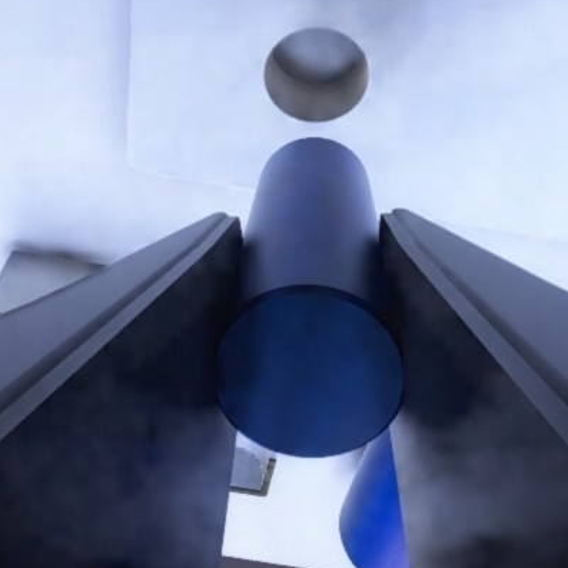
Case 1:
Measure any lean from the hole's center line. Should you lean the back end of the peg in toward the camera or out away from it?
away
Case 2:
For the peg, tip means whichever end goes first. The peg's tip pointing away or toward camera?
away
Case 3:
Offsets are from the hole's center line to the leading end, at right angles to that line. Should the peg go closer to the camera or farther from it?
Closer
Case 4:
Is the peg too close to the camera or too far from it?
Too far
